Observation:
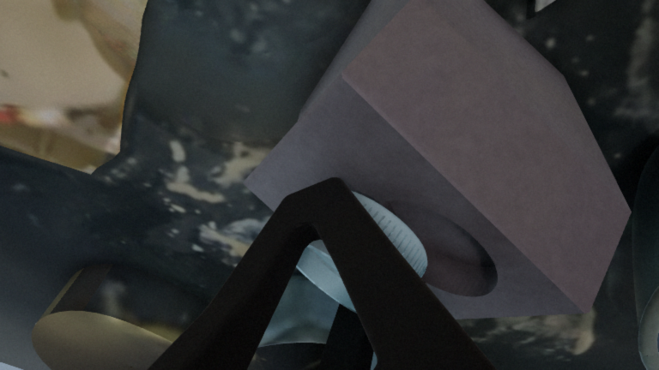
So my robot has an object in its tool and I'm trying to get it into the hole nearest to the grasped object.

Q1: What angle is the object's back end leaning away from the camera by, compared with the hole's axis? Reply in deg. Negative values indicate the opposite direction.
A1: 5
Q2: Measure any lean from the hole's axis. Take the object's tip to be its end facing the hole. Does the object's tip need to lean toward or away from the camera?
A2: It needs to lean away from the camera.
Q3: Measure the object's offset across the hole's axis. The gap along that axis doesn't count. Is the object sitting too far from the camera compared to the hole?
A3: No
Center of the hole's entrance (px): (429, 250)
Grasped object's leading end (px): (374, 229)
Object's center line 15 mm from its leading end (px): (338, 279)
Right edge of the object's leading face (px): (427, 265)
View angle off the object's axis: 69°
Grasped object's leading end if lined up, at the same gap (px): (421, 263)
